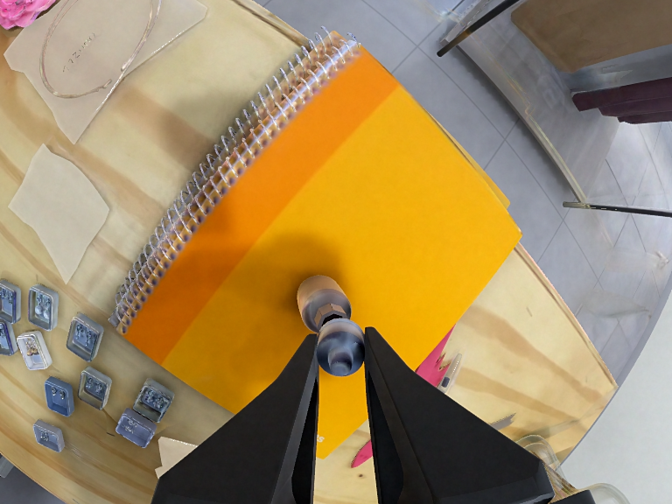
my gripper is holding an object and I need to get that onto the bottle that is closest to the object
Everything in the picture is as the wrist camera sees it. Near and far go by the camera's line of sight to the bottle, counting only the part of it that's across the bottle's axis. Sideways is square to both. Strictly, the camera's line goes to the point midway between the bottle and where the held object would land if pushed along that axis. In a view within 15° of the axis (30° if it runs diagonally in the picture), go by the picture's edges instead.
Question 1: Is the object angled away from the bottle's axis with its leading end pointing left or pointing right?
Right
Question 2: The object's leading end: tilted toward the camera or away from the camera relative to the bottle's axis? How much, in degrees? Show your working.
Leading end at (341, 340)
20 mm back along its center line: (341, 365)
If it were straight, that would be at (355, 369)
The difference has a component of 8.8 px toward the camera
At about 2.86 px/mm, that's 8.8 / 2.86 = 3.1 mm
Its rear end leans asin(3.1 / 20) = 9° that way, so its leading end points away from the camera
So: Away, 9 deg
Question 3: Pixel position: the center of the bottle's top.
(334, 325)
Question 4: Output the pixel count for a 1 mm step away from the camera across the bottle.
2.4
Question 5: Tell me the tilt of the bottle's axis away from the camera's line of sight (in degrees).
25 deg
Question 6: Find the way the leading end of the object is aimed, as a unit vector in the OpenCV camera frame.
[0.02, -0.10, 0.99]
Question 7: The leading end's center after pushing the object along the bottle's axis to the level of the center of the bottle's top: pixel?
(334, 327)
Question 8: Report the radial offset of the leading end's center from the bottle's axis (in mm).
0.7 mm
